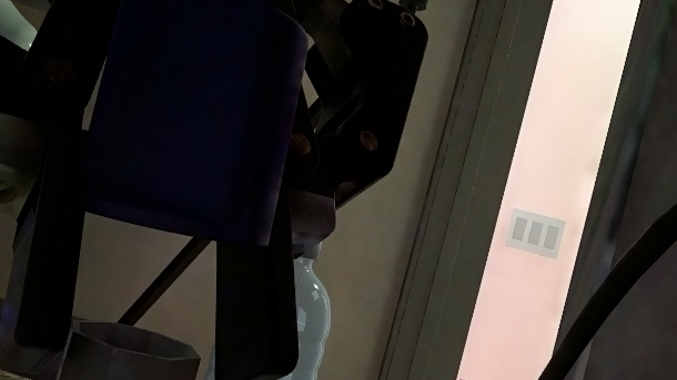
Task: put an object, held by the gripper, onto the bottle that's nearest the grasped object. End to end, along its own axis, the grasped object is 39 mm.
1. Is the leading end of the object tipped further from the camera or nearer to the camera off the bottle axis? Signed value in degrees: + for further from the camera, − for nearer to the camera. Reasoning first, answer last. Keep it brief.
Leading end at [171, 225]
30 mm back along its center line: [208, 61]
If it were straight, that would be at [217, 66]
The difference has a component of 1.8 px nearer to the camera
At about 1.38 px/mm, that's 1.8 / 1.38 = 1.3 mm
Its top leans asin(1.3 / 30) = 2° that way, so its leading end points further from the camera
So: +2

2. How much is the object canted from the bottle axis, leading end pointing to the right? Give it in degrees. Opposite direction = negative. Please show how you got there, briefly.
Leading end at [171, 225]
30 mm back along its center line: [208, 61]
If it were straight, that would be at [217, 66]
The difference has a component of 9.7 px to the left
At about 5.64 px/mm, that's 9.7 / 5.64 = 1.7 mm
Its top leans asin(1.7 / 30) = 3° that way, so its leading end points to the right
So: +3

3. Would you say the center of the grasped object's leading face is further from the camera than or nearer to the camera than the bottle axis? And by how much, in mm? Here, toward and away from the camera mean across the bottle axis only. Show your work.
Leading end at [171, 225], bottle at [136, 339]
Gap along the axis ≈ 20.8 mm
Pushed straight on, it lands at [138, 339]
Its miss has a component of 0.1 px further from the camera
Scale that way ≈ 1.14 px/mm
Offset = 0.1 / 1.14 = 0.1 mm
So: Further, 0.1 mm
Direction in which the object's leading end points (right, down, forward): [-0.22, 0.98, 0.00]
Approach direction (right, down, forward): [-0.27, 0.96, -0.06]
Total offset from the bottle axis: 0.4 mm
